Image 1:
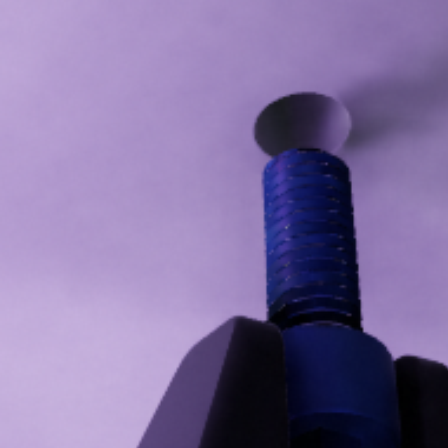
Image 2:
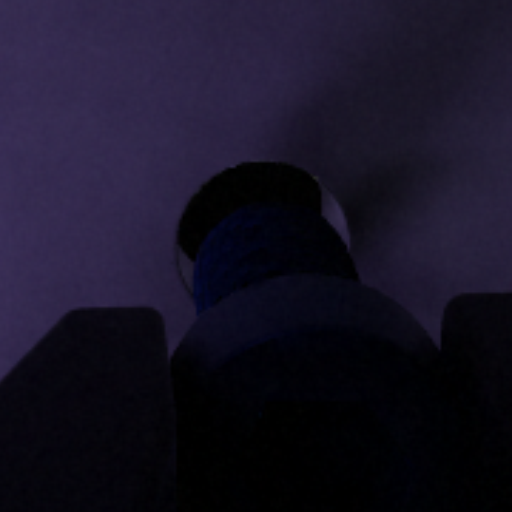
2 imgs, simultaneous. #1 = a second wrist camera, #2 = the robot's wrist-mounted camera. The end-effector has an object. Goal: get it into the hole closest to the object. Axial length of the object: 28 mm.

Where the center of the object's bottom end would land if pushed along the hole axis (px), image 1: [300, 133]
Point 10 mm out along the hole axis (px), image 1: [314, 206]
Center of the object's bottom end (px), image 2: [271, 275]
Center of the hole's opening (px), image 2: [263, 246]
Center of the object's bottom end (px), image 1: [306, 172]
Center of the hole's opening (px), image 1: [302, 129]
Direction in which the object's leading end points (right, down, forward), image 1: [-0.06, -0.77, 0.63]
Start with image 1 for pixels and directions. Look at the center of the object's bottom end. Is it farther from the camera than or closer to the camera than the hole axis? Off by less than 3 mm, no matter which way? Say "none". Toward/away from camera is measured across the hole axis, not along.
none
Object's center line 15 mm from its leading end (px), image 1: [314, 309]
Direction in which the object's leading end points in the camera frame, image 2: [-0.01, -0.19, 0.98]
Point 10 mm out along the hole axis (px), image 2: [278, 281]
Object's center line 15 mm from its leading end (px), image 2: [294, 366]
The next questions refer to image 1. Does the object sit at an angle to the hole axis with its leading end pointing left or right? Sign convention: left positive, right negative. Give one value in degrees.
-4
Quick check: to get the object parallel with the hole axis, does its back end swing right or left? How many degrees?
4° right
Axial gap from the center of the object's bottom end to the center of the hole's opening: 5.3 mm
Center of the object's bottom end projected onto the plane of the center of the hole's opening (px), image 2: [263, 257]
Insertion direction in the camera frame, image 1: [-0.11, -0.72, 0.69]
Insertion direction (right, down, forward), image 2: [-0.02, -0.10, 1.00]
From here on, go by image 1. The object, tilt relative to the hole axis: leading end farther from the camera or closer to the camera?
Closer
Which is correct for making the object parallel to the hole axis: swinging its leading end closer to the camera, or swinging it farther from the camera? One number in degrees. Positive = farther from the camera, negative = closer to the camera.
4
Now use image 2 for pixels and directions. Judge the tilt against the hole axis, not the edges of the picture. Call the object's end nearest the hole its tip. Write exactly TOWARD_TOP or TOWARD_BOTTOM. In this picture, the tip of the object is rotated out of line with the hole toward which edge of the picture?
TOWARD_TOP
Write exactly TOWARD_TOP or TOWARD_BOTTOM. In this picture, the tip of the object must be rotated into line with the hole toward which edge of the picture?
TOWARD_BOTTOM
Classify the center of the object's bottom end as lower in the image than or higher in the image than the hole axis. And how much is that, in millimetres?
0.6 mm lower
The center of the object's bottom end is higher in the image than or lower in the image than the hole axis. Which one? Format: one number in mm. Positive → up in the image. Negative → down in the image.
-0.6
